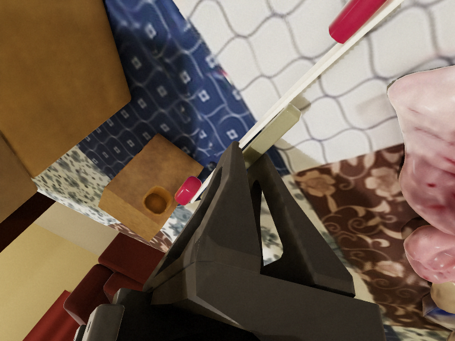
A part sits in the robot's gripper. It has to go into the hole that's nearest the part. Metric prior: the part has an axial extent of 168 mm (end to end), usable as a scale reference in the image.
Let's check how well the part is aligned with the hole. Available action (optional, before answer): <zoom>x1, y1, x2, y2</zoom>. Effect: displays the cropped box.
<zoom>120, 130, 240, 250</zoom>
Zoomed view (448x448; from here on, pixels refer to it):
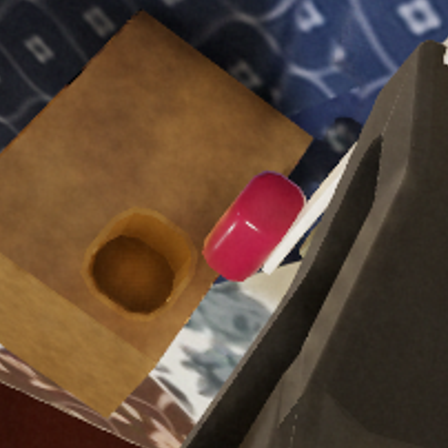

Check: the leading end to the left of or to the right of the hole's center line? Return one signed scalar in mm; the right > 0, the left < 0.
15.5

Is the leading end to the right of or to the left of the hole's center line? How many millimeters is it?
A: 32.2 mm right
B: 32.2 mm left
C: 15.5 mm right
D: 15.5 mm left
C

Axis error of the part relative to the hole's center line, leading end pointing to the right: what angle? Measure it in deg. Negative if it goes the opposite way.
-1

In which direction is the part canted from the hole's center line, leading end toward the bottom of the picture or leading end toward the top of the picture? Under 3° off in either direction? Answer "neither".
neither
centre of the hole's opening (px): [141, 262]
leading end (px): [234, 249]
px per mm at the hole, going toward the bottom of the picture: 4.9
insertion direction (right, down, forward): [-0.46, 0.46, 0.76]
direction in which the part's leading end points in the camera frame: [-0.47, 0.46, 0.75]
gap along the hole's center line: 7.2 mm
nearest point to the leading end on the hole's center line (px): [152, 247]
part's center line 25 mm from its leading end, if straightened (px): [284, 192]
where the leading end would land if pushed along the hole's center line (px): [221, 264]
